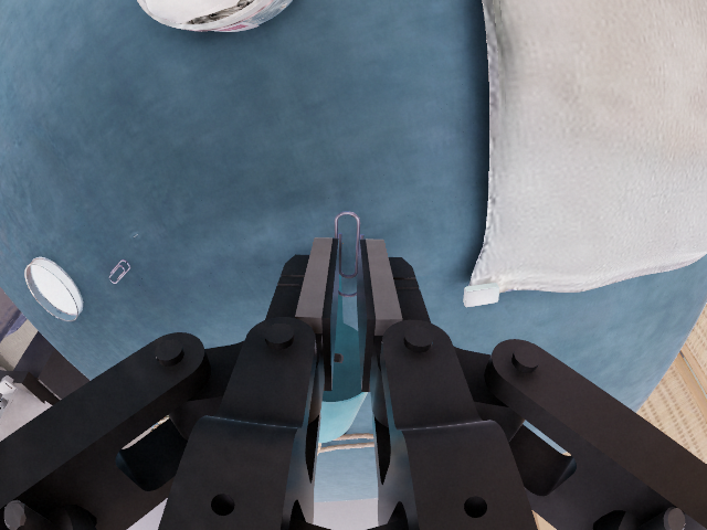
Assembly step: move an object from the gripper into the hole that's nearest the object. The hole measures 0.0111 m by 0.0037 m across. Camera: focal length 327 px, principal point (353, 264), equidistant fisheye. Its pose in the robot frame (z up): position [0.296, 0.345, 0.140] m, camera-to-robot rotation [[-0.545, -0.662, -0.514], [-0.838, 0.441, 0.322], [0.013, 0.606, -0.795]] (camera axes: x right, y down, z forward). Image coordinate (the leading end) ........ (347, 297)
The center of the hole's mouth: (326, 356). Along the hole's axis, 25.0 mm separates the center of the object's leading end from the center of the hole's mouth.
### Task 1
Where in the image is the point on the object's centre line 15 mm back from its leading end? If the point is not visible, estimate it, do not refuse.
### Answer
(348, 255)
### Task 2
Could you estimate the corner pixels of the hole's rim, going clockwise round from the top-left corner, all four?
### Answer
(311, 350), (341, 354), (341, 362), (310, 358)
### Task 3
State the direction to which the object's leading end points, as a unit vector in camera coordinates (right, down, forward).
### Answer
[-0.03, 0.86, 0.50]
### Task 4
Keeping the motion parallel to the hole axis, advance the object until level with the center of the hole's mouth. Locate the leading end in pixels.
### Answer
(333, 345)
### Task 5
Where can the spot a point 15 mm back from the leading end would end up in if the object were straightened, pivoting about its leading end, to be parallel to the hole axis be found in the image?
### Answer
(357, 259)
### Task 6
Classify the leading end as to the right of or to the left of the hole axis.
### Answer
right
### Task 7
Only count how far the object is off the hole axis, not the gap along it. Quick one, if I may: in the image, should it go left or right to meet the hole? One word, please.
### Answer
left
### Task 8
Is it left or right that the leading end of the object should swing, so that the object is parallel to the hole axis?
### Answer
left
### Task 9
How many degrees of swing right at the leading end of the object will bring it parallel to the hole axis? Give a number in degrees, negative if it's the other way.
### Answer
-12
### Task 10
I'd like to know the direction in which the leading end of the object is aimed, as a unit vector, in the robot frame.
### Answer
[-0.82, 0.56, 0.12]
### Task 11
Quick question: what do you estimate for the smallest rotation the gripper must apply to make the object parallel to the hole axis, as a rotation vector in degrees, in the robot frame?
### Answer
[-5, -5, -11]
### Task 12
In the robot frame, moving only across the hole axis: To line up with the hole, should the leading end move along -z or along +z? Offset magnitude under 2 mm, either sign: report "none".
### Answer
+z
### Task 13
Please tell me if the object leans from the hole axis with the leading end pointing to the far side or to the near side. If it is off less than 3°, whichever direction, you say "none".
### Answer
near side
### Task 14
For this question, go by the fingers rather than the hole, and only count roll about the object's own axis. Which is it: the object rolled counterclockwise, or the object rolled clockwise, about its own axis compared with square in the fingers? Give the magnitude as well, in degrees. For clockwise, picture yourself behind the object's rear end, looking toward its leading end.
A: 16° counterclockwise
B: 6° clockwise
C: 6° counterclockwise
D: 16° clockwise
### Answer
B
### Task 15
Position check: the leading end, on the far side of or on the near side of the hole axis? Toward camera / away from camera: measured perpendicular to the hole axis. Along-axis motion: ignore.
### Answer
far side
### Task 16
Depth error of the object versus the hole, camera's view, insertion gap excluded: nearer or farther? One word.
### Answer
farther
